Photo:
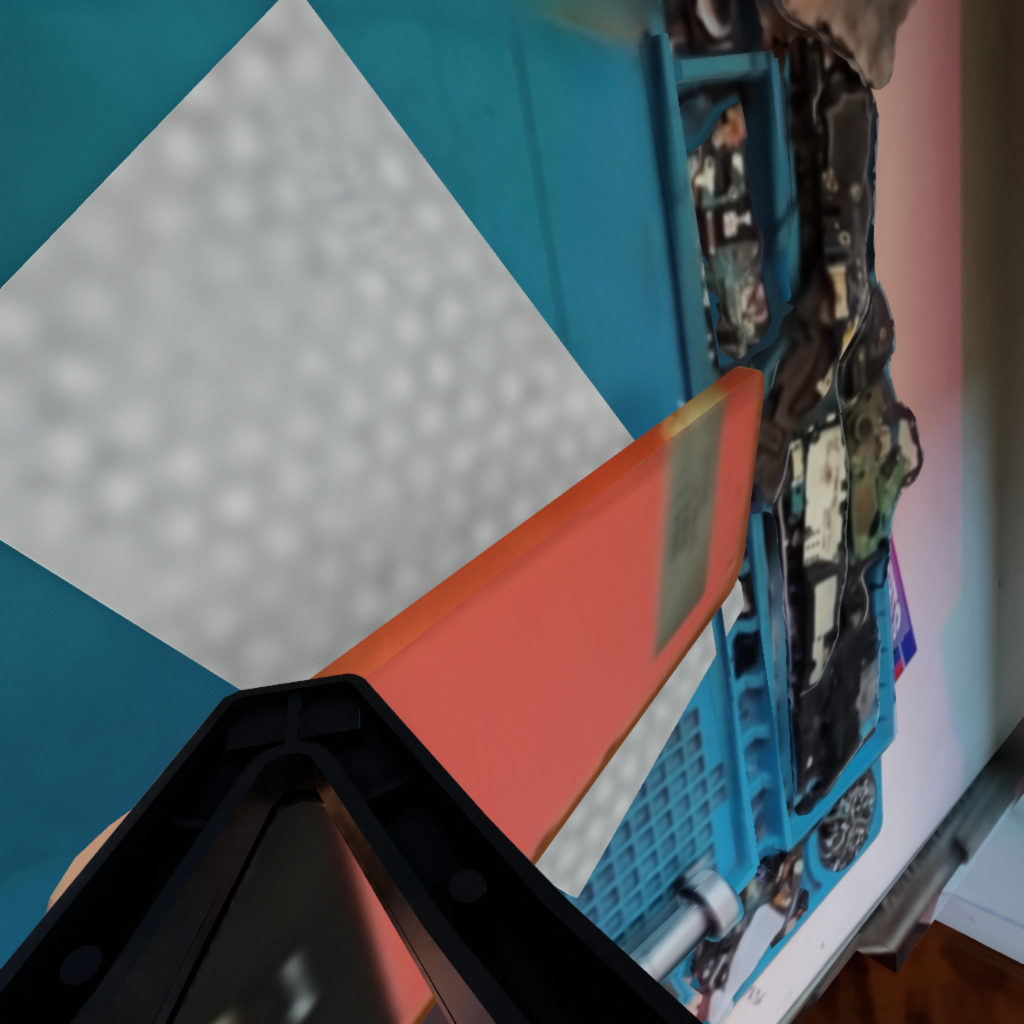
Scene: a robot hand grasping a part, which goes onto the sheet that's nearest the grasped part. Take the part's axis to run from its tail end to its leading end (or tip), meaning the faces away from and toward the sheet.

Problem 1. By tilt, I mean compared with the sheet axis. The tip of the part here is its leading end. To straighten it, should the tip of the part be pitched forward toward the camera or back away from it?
The tip should be pitched back away from the camera.
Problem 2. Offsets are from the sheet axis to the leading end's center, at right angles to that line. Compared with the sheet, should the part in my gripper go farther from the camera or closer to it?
It should go farther from the camera.
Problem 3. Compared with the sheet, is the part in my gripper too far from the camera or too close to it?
It's too close to the camera.
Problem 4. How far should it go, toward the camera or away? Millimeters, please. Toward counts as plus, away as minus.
-0.8 mm
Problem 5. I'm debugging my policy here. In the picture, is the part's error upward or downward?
Downward
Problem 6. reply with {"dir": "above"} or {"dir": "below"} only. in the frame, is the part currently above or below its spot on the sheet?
{"dir": "below"}
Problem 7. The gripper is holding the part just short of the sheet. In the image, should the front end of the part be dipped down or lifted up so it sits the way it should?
down
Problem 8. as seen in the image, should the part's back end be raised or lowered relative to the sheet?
it should be raised.
